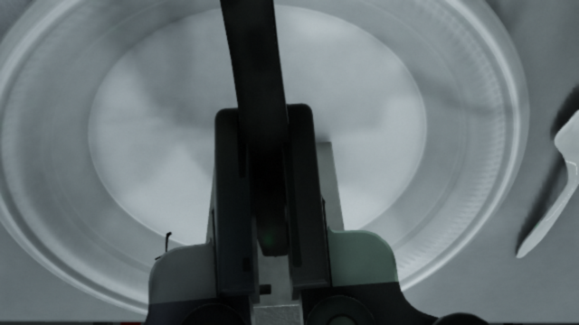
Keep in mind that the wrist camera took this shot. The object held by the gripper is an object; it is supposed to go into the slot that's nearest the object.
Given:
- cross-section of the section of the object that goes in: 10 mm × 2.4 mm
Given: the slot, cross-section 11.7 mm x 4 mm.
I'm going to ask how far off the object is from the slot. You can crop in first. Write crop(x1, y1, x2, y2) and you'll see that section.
crop(200, 165, 360, 325)
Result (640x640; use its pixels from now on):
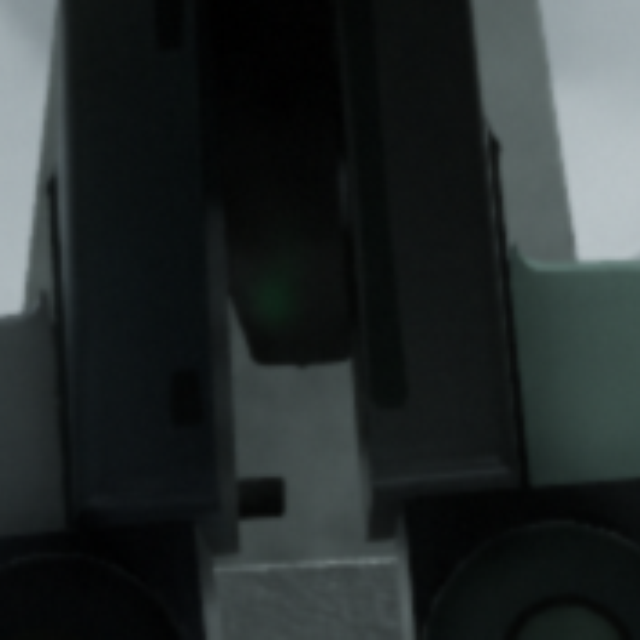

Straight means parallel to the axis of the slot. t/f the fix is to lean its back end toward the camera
false

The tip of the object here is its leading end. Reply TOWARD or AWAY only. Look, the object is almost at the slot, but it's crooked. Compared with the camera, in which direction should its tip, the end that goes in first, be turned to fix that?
TOWARD

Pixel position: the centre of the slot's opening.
(217, 500)

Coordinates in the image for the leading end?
(302, 356)

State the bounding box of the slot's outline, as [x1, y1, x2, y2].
[148, 476, 285, 525]

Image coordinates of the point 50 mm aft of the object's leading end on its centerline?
(261, 51)

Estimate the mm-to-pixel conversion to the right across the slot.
11.7

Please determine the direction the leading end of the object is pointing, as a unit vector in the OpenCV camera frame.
[0.02, 0.51, 0.86]

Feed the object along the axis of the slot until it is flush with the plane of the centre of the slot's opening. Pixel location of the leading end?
(318, 488)

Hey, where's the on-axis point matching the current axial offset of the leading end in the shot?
(192, 369)

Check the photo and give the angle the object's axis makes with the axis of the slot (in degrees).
15°
